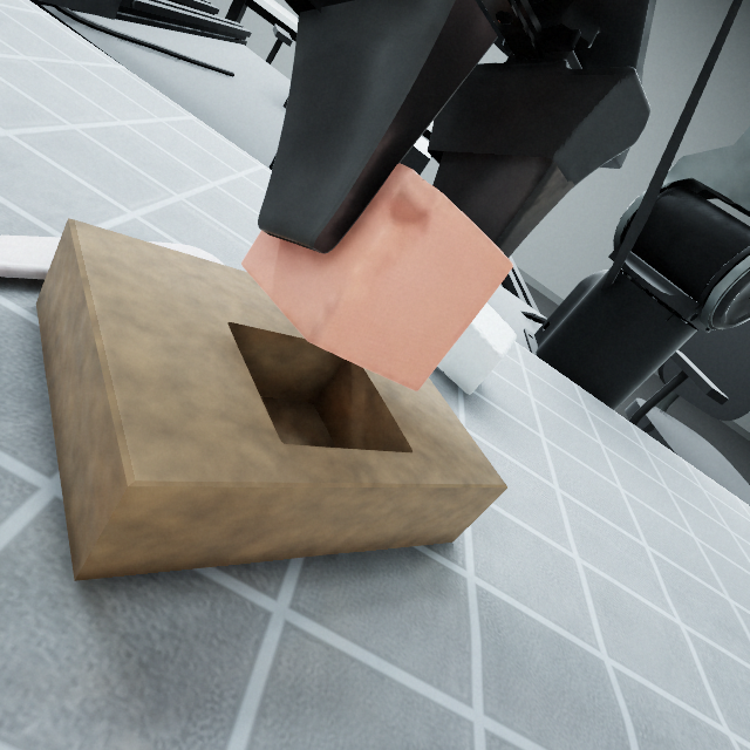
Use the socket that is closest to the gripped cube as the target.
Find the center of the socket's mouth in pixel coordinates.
(323, 388)

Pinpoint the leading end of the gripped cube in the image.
(330, 330)

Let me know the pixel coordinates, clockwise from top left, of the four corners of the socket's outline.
(226, 320), (351, 349), (417, 453), (281, 444)

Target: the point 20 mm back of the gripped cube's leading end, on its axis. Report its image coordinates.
(382, 255)

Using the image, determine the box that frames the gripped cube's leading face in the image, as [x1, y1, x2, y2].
[237, 263, 421, 395]

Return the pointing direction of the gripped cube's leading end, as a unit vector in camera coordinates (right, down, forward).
[-0.58, 0.79, 0.19]

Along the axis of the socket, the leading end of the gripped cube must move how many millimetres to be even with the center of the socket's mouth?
13 mm

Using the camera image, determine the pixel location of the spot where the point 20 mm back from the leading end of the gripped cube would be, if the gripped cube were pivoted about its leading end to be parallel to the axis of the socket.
(379, 257)

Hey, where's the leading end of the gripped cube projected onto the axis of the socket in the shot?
(352, 347)

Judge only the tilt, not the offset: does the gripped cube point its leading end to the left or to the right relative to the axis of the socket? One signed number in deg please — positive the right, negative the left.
-0.5

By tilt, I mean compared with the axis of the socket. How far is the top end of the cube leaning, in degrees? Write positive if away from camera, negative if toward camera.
+14.2°

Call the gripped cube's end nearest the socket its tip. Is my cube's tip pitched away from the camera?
No.

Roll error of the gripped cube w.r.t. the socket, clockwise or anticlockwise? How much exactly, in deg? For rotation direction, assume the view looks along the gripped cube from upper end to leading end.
1.7 degrees clockwise

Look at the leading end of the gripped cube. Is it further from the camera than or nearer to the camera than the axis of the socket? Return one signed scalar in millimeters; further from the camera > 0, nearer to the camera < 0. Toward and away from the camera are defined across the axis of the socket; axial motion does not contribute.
1

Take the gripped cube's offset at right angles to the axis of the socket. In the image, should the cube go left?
No

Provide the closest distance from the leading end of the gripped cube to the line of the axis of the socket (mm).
6
